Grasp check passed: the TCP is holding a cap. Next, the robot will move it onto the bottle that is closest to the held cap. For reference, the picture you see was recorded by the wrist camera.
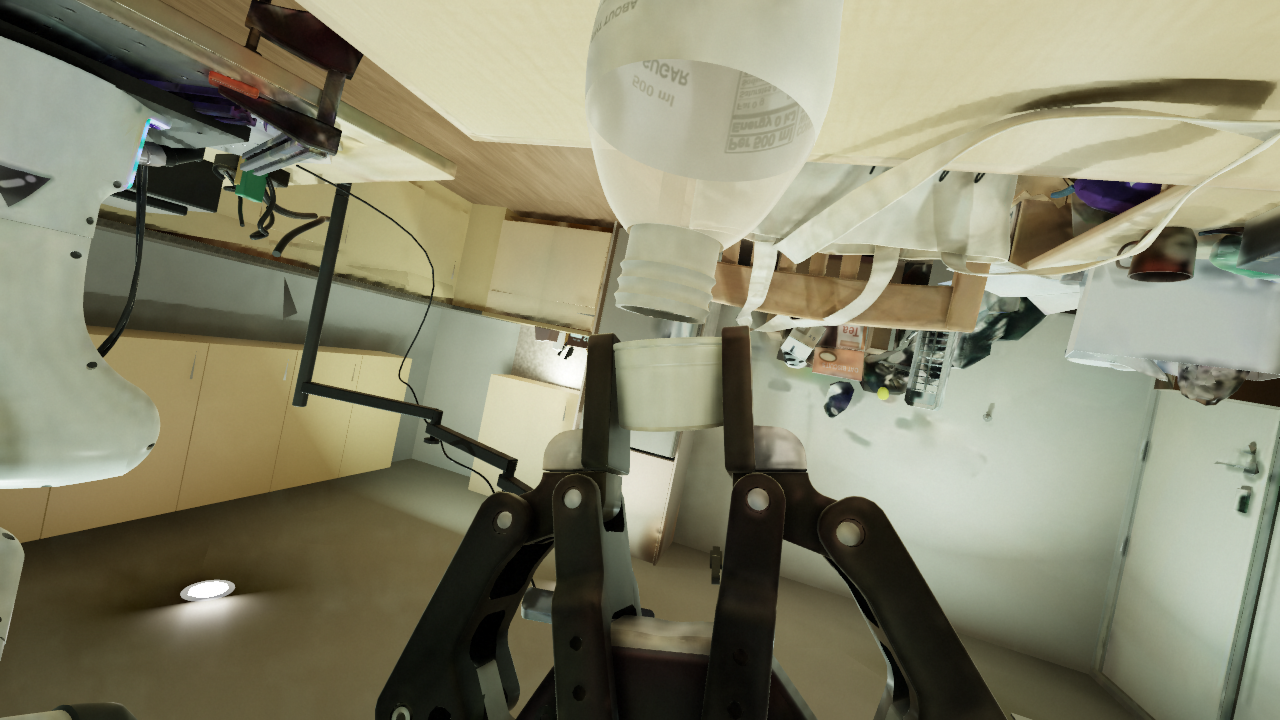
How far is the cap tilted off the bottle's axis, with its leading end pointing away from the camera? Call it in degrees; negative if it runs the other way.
1
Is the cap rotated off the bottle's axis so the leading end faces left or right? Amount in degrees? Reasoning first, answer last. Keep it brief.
Leading end at (670, 341)
20 mm back along its center line: (673, 413)
If it were straight, that would be at (655, 411)
The difference has a component of 17.8 px right
At about 3.58 px/mm, that's 17.8 / 3.58 = 5.0 mm
Its back end leans asin(5.0 / 20) = 14° that way, so its leading end points left
So: left, 14°
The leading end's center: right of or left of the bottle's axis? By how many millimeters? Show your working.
Leading end at (670, 341), bottle at (659, 314)
Gap along the axis ≈ 6.6 mm
Pushed straight on, it lands at (674, 318)
Its miss has a component of 15.8 px right
Scale that way ≈ 3.6 px/mm
Offset = 15.8 / 3.6 = 4.4 mm
So: right, 4.4 mm
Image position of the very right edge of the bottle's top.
(704, 323)
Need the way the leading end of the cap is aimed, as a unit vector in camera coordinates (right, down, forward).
[-0.05, -1.00, 0.03]
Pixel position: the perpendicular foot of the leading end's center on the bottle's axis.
(654, 338)
